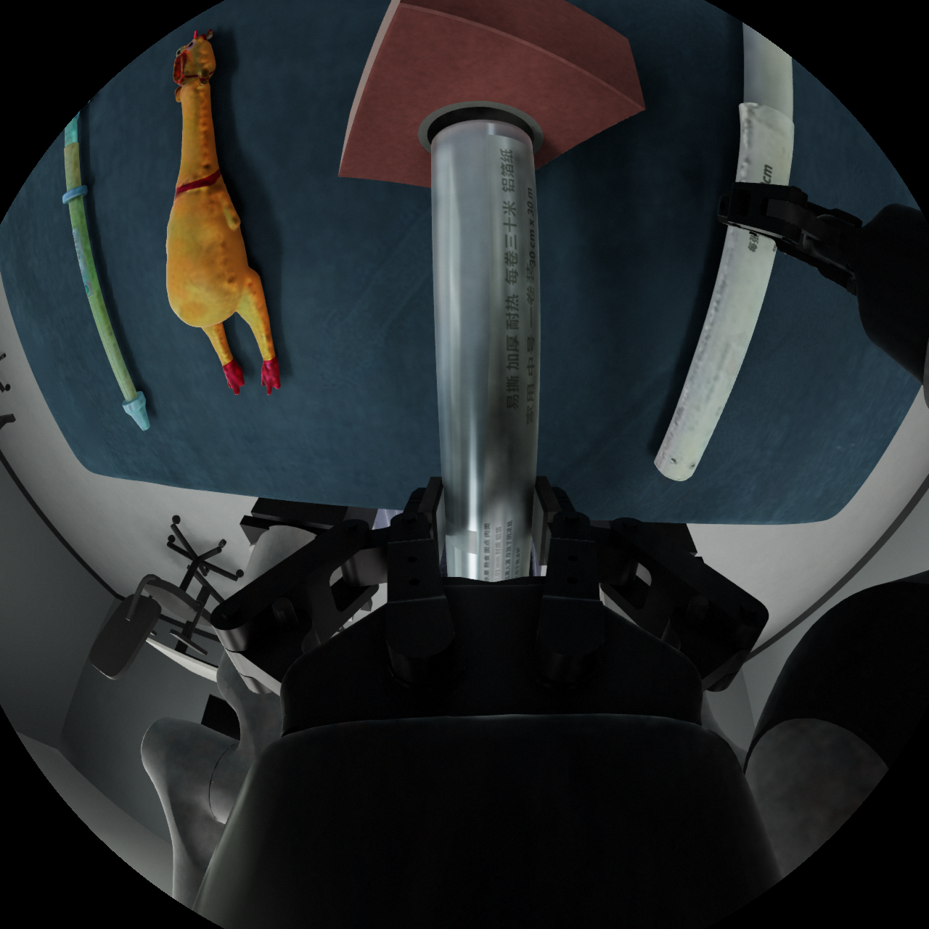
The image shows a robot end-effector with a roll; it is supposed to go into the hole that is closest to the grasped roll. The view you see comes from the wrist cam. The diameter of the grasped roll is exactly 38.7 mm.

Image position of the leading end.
(481, 141)
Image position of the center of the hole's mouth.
(480, 137)
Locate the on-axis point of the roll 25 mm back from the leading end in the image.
(483, 194)
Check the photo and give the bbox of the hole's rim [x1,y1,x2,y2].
[427, 106, 534, 163]
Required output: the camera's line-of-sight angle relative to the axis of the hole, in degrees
53
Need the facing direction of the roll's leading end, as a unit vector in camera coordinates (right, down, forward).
[-0.02, -0.94, -0.35]
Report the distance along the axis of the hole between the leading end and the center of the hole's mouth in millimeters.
3.9 mm
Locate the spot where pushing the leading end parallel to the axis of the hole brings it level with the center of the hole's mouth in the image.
(481, 134)
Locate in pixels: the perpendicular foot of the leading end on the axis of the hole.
(480, 144)
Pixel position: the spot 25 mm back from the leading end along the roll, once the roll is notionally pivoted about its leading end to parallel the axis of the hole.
(479, 191)
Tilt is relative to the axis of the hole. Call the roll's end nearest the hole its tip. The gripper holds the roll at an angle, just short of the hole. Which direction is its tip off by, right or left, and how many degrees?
Left, 4 degrees
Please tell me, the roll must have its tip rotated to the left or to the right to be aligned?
To the right.
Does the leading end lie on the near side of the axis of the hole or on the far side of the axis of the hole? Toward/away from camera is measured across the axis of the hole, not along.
near side
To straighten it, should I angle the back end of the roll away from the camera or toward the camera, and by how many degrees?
Toward the camera, 6 degrees
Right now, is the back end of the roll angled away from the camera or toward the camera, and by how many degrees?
Away from the camera, 6 degrees
